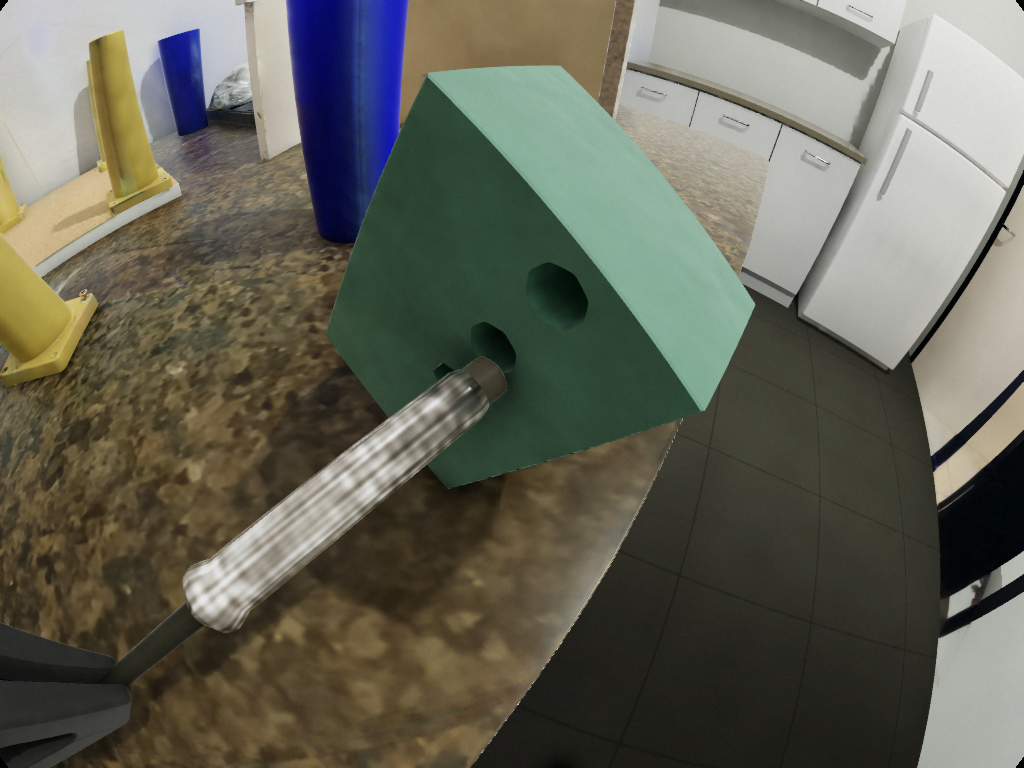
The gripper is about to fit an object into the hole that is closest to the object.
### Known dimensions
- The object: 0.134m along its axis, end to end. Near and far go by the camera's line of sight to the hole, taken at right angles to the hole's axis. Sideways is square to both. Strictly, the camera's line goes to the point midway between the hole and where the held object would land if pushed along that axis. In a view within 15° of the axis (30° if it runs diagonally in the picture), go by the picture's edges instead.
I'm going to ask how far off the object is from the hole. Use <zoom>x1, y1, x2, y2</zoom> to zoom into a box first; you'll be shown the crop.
<zoom>370, 280, 600, 510</zoom>
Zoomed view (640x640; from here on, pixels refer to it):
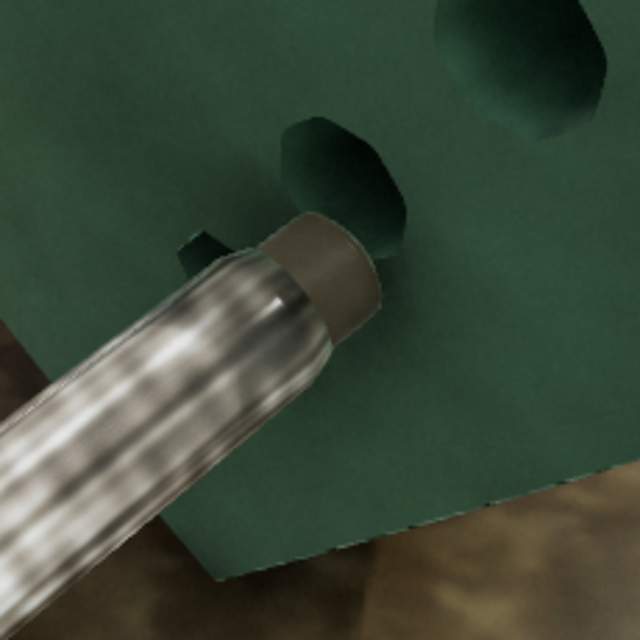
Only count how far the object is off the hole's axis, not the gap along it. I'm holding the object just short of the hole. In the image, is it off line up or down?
down
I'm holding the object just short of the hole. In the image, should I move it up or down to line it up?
up
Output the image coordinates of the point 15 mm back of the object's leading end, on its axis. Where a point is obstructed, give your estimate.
(183, 385)
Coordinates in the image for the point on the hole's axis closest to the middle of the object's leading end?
(329, 199)
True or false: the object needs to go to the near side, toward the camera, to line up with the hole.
True
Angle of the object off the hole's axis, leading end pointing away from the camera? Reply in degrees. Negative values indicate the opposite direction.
-12
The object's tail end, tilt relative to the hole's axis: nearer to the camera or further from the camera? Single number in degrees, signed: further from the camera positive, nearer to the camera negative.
12
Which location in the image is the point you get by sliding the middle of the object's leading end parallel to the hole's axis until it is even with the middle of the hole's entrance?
(361, 245)
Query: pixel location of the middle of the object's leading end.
(350, 253)
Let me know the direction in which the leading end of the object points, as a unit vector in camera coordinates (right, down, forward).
[0.71, -0.58, 0.39]
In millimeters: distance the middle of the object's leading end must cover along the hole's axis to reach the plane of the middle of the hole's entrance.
1.1 mm
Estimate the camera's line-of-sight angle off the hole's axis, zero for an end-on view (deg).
54
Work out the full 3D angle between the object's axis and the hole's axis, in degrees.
12
